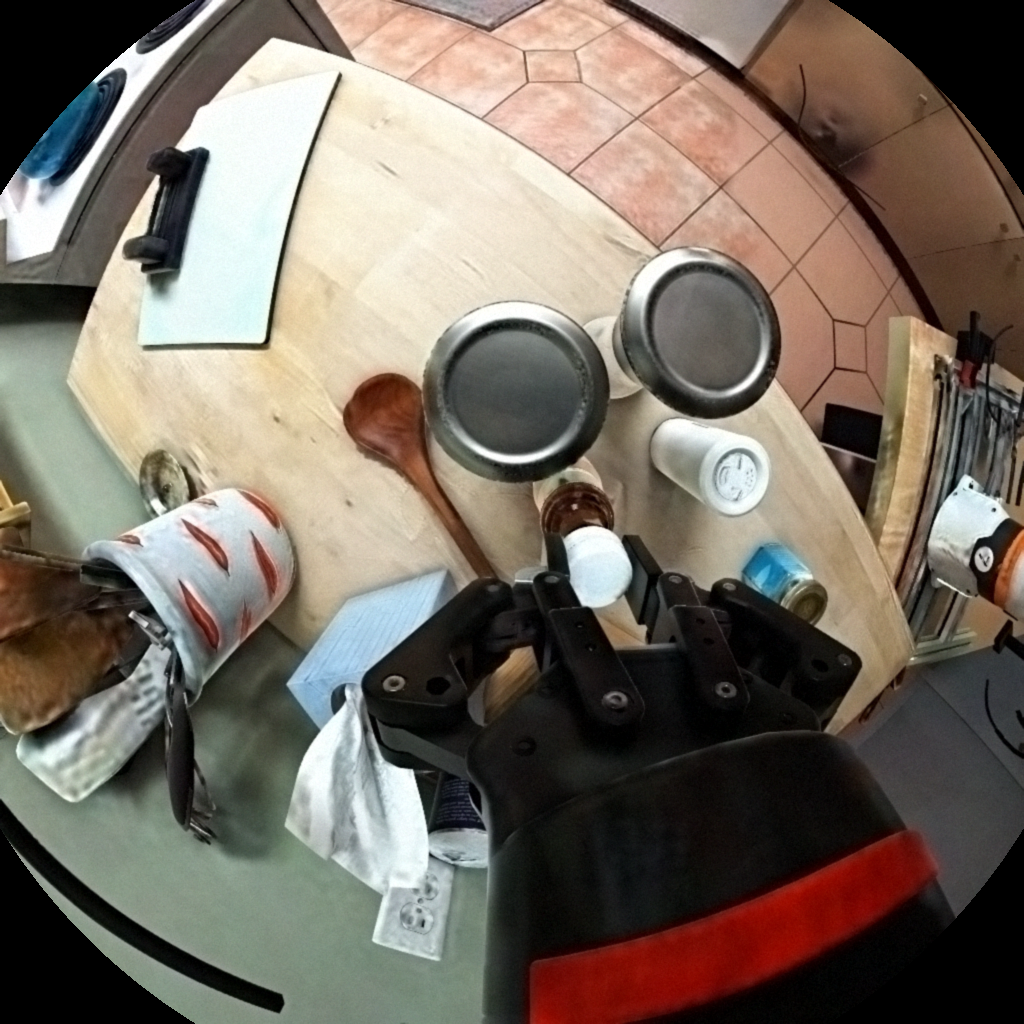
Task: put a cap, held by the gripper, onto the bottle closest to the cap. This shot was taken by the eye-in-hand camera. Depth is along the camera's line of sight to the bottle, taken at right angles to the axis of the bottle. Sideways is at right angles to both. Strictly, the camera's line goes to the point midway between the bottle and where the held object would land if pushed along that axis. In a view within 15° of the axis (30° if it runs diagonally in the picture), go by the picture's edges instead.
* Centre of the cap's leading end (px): (589, 557)
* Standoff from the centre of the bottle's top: 26.8 mm
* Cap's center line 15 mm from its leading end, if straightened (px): (594, 572)
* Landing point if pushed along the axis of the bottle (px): (582, 534)
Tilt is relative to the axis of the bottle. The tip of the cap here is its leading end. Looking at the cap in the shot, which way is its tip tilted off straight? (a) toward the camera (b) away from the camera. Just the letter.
a
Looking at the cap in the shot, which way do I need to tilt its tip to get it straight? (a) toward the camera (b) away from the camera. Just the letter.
b
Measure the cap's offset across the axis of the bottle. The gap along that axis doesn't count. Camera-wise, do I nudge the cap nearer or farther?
farther
